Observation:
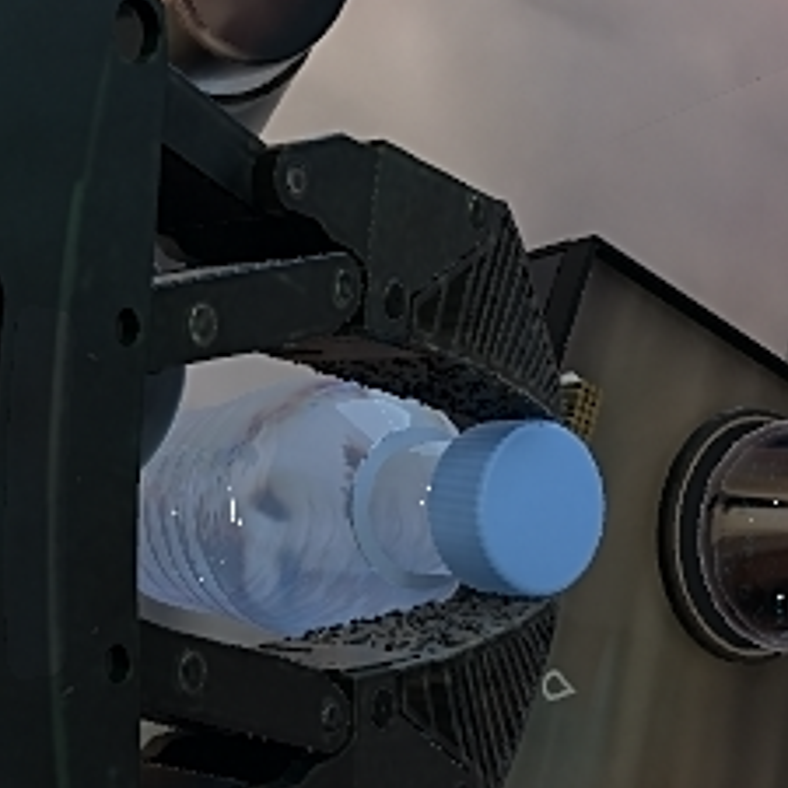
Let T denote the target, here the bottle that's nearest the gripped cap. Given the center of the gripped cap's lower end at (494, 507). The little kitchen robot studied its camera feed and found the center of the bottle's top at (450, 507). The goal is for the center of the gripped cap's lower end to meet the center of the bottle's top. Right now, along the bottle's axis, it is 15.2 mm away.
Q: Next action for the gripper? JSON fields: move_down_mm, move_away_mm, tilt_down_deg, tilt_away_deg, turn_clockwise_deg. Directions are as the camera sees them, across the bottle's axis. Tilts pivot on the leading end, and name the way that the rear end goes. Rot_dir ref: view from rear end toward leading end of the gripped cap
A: {"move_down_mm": 0.0, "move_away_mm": 0.3, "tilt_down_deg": -1, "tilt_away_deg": -6, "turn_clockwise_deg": 0}
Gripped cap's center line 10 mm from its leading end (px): (531, 508)
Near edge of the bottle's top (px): (393, 508)
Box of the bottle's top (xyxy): [393, 440, 504, 575]
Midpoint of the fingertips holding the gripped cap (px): (531, 508)
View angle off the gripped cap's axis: 40 degrees
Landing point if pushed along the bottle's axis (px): (449, 507)
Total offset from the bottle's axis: 0.3 mm
